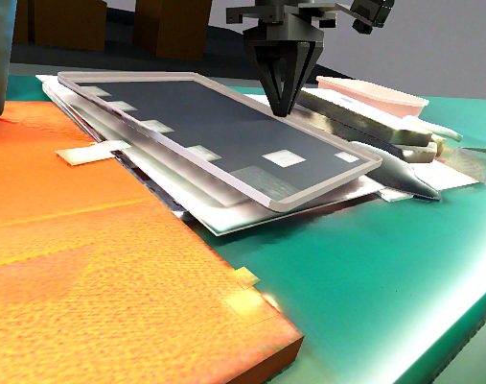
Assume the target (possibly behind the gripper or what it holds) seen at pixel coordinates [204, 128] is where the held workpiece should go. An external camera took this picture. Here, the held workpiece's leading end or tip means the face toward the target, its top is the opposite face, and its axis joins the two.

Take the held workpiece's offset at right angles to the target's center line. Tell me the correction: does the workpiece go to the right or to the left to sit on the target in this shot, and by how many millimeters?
To the left, 14 millimeters

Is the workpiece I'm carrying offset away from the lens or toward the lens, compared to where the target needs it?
It's offset toward the lens.

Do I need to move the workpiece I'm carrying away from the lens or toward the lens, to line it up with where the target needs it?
I need to move it away from the lens.

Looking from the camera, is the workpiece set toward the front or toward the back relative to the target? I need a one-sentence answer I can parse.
It is set toward the front.

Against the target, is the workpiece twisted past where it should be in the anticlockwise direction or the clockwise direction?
anticlockwise

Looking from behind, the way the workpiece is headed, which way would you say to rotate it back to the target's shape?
Clockwise.
